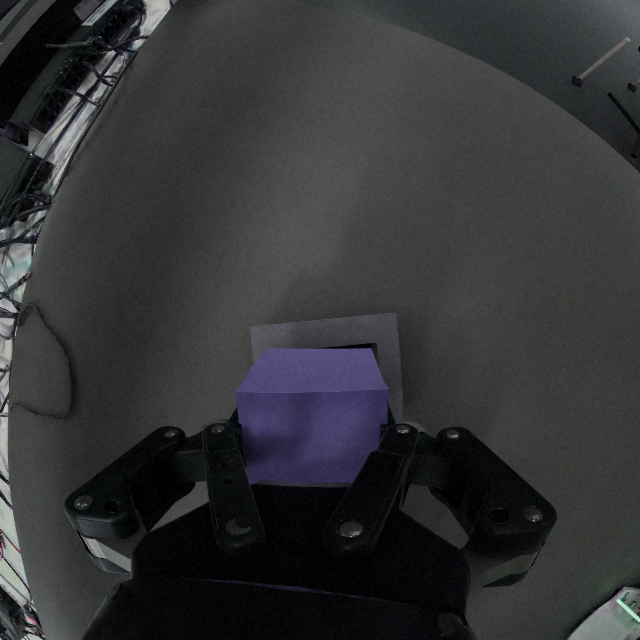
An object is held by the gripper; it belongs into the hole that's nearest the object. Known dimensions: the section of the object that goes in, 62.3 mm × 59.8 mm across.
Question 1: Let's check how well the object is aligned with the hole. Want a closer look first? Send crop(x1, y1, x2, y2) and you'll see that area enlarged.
crop(160, 270, 400, 510)
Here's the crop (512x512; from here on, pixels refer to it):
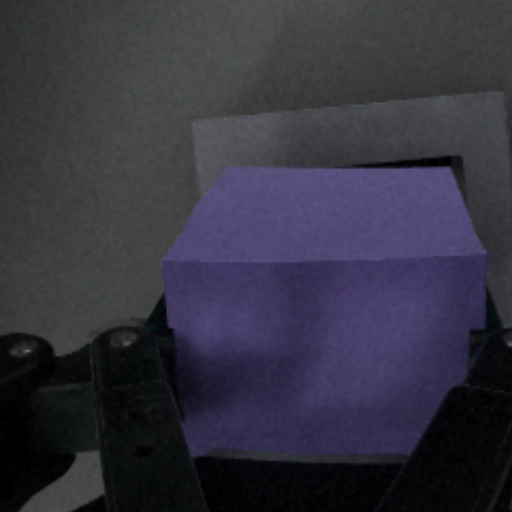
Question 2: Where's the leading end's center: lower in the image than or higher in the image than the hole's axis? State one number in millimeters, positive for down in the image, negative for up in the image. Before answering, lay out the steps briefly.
Leading end at (341, 268), hole at (369, 263)
Gap along the axis ≈ 18.0 mm
Pushed straight in, it lands at (343, 254)
Its miss has a component of 8.5 px up in the image
Scale that way ≈ 3.21 px/mm
Offset = 8.5 / 3.21 = 2.6 mm
Final answer: -2.6
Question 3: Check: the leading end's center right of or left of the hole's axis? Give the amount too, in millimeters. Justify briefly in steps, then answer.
Leading end at (341, 268), hole at (369, 263)
Gap along the axis ≈ 18.0 mm
Pushed straight in, it lands at (343, 254)
Its miss has a component of 25.8 px left
Scale that way ≈ 3.32 px/mm
Offset = 25.8 / 3.32 = 7.8 mm
Final answer: left, 7.8 mm
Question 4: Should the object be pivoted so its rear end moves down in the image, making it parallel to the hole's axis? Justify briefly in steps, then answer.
Leading end at (341, 268)
50 mm back along its center line: (328, 361)
If it were straight, that would be at (331, 326)
The difference has a component of 36.2 px down in the image
At about 4.46 px/mm, that's 36.2 / 4.46 = 8.1 mm
Its rear end leans asin(8.1 / 50) = 9° that way, so its leading end points up in the image
Final answer: no
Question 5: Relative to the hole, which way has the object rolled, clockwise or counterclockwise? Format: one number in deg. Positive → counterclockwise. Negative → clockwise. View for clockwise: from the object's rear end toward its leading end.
-5
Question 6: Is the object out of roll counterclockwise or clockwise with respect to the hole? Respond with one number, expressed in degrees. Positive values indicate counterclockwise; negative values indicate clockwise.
-5
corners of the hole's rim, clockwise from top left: (255, 173), (467, 154), (481, 347), (278, 364)
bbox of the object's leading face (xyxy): [226, 165, 455, 359]
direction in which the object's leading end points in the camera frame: [0.05, -0.17, 0.98]
